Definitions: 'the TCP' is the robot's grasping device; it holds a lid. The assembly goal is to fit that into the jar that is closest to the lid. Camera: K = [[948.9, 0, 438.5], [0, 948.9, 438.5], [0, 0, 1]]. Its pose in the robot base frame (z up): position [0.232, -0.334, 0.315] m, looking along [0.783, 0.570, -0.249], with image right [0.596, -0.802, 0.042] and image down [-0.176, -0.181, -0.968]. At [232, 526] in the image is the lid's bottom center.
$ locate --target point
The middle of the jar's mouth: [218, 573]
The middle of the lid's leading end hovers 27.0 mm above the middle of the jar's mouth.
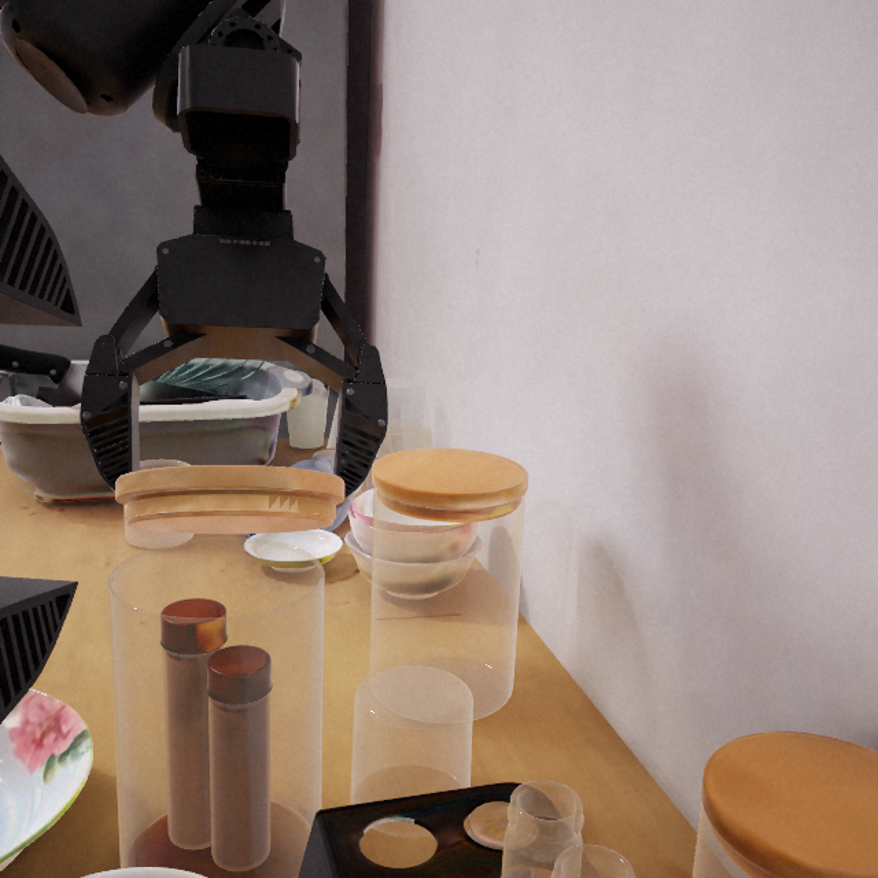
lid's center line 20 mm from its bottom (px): [233, 482]
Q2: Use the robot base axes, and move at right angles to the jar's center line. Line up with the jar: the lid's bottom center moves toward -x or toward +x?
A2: +x
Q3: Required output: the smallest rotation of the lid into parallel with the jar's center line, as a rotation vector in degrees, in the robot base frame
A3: [18, -18, 0]
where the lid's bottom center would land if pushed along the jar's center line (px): [233, 581]
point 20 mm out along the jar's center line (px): [218, 533]
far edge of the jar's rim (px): [218, 538]
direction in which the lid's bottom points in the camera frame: [0.02, 0.98, -0.18]
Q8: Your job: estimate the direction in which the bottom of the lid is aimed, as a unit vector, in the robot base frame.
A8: [-0.30, -0.30, -0.91]
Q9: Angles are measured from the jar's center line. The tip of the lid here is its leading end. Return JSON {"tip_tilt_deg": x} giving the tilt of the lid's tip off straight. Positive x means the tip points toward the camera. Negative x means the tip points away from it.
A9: {"tip_tilt_deg": 25}
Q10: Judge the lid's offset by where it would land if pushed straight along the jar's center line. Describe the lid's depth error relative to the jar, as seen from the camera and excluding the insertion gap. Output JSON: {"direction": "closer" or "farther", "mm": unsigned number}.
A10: {"direction": "closer", "mm": 10}
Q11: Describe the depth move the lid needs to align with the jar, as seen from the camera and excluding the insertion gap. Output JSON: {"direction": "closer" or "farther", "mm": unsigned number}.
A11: {"direction": "farther", "mm": 10}
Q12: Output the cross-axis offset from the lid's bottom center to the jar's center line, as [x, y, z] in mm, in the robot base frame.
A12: [1.6, 11.7, 0.0]
